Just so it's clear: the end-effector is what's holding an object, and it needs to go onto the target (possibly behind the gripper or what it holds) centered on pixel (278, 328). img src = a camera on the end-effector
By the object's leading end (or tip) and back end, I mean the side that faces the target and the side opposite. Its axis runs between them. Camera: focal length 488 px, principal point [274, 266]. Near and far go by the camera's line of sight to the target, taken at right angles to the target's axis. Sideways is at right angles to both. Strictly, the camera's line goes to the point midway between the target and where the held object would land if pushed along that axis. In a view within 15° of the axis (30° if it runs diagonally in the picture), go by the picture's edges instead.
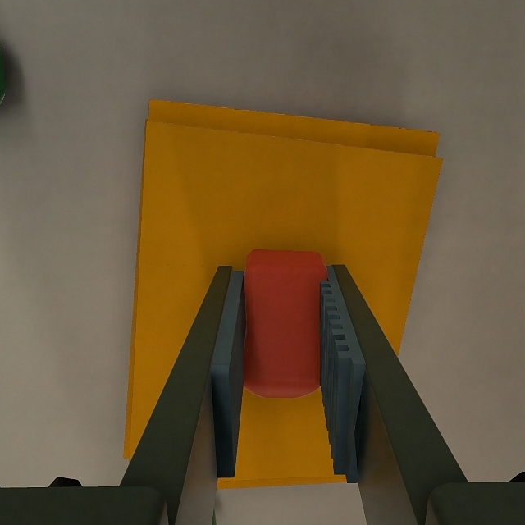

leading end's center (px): [281, 311]
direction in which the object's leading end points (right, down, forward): [-0.02, -0.40, 0.92]
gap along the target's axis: 4.7 mm
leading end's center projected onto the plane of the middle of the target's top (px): [277, 304]

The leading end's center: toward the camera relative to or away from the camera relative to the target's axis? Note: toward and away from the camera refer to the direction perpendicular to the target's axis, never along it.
toward

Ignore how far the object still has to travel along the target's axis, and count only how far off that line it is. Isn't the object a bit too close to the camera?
Yes

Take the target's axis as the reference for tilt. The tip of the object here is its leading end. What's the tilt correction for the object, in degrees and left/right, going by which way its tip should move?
12° left

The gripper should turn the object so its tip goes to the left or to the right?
So the tip goes to the left.

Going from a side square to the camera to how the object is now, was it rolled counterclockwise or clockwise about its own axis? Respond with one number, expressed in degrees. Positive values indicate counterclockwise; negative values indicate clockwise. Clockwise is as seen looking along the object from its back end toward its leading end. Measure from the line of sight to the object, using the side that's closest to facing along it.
-7

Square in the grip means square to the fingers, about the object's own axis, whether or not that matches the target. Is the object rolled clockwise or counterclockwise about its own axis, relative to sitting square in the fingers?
clockwise

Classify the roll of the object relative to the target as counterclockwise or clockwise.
counterclockwise

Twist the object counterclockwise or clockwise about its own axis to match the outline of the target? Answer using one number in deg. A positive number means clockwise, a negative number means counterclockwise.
5
